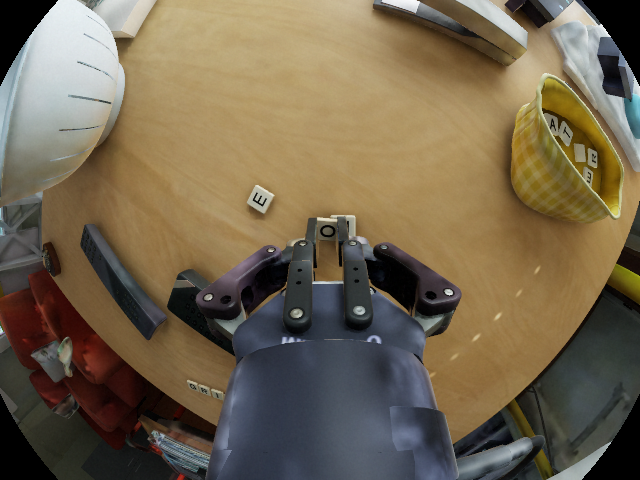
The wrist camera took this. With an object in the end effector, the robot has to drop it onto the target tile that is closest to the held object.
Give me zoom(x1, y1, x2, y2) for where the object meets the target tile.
zoom(280, 160, 390, 270)
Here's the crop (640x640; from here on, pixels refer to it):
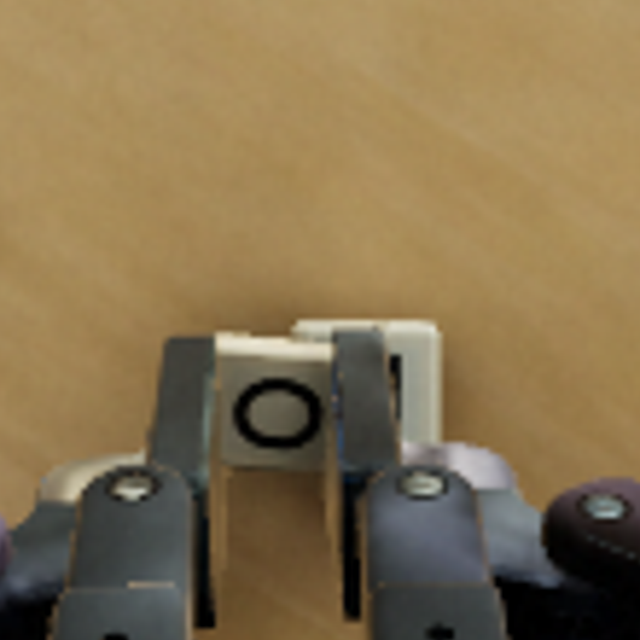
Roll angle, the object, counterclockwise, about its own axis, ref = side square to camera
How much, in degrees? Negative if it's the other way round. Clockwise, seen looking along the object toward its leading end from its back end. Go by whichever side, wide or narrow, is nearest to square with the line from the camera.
-7
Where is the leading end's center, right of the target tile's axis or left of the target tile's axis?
left
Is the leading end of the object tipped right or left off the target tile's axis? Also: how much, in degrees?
Hard to tell from this view: somewhere between 10° left and 35° right. I'd look again from closer, or from another side.
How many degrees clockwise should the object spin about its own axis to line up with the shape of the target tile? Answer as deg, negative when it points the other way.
-8
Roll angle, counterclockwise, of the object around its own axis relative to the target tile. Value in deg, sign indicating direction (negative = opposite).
-8
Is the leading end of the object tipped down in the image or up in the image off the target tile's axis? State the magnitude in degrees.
Hard to tell from this view: probably between 35° up and 11° down. A closer look or another angle would help.
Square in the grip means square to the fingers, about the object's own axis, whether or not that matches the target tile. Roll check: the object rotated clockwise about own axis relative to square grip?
yes
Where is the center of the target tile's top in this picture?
[370, 394]
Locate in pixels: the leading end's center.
[277, 399]
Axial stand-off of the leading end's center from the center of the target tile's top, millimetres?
Can't tell exactly from nearly end-on: about 1 to 21 mm. A side view would help.
